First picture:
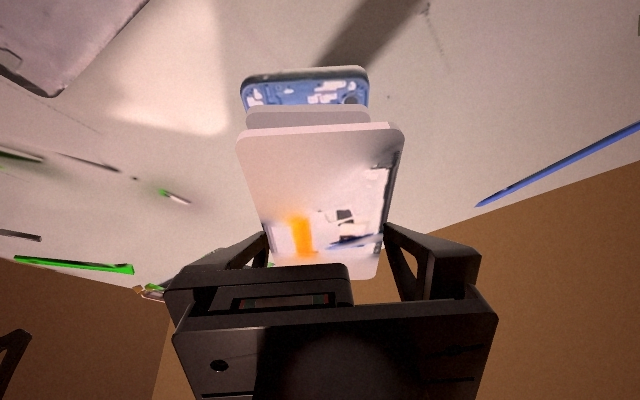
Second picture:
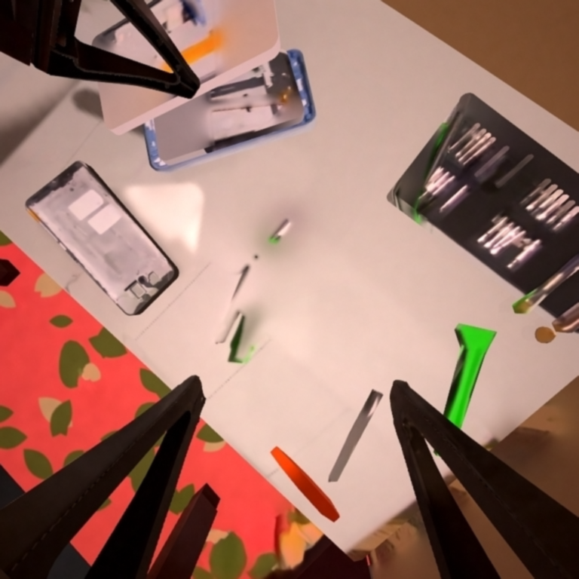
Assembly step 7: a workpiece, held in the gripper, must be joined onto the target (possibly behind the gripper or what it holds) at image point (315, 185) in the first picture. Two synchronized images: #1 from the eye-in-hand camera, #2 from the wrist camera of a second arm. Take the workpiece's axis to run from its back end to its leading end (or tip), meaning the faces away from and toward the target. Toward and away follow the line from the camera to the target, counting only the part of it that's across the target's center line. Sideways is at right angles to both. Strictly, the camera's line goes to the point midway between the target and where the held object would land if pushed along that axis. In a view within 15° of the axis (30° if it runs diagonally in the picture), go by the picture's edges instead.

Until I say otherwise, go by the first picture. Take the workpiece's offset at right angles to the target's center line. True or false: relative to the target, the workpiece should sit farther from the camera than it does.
True
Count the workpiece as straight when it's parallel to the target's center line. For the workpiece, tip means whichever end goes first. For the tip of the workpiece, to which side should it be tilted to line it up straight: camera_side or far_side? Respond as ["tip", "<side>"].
["tip", "camera_side"]
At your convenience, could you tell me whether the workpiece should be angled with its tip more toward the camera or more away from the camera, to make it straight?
Toward
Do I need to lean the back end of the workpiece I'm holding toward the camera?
No.
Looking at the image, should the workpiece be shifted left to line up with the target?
Yes
